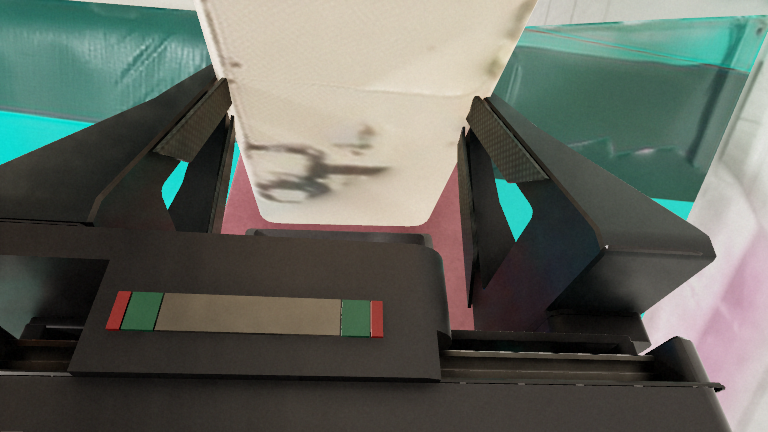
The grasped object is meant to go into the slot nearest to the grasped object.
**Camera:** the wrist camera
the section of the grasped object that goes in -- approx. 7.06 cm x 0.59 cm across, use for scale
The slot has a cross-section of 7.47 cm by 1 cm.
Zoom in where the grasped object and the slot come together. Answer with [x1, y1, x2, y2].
[120, 0, 530, 410]
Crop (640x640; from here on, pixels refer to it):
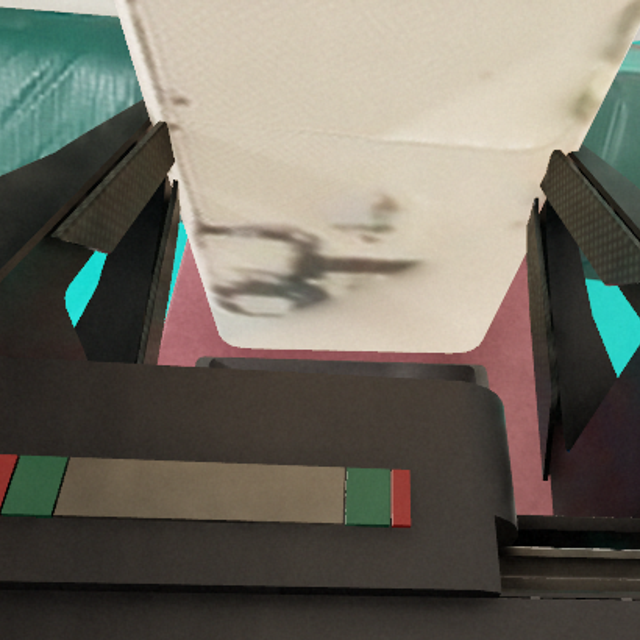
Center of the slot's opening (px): (344, 375)
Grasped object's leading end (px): (352, 343)
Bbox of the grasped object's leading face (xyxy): [233, 330, 467, 355]
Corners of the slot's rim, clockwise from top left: (210, 357), (473, 365), (477, 392), (204, 385)
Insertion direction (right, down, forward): [-0.10, 0.70, 0.71]
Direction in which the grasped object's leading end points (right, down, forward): [-0.12, 0.45, 0.89]
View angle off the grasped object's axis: 26.2 deg
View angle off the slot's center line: 41.2 deg
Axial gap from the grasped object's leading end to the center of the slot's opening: 9 mm
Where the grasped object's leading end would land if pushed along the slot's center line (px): (351, 363)
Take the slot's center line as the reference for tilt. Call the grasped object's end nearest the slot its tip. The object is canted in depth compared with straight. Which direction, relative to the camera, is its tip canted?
Away from the camera
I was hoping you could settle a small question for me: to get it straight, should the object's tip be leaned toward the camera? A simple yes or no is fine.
Yes
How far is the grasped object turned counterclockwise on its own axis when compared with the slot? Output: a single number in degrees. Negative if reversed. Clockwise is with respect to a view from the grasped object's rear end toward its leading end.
0.9
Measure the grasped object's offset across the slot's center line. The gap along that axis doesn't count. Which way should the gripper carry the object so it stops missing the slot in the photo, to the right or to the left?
It should carry it to the left.
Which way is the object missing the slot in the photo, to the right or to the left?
It's missing it to the right.
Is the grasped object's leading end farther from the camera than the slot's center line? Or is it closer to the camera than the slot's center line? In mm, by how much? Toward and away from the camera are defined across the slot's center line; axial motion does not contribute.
4 mm farther
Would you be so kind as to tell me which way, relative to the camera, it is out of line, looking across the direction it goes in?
Away from the camera
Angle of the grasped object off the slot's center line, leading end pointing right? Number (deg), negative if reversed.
-1.0
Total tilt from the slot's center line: 17.7 deg
